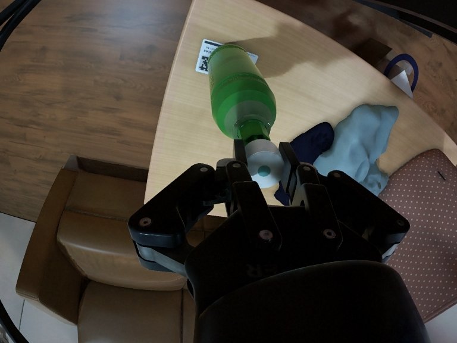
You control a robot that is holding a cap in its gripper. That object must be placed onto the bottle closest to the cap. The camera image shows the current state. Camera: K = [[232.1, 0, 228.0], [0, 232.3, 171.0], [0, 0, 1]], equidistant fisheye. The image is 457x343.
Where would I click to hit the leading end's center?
[260, 156]
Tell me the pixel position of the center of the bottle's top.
[256, 145]
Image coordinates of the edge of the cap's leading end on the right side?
[278, 151]
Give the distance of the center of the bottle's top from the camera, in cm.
18.6 cm
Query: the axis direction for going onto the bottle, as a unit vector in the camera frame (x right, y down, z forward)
[-0.11, -0.70, 0.70]
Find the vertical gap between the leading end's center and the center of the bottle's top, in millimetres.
13.8 mm
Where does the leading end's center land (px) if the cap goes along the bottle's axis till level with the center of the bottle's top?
[256, 145]
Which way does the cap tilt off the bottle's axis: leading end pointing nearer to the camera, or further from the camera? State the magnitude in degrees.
further, 14.3°
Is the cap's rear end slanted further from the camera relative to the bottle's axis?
no
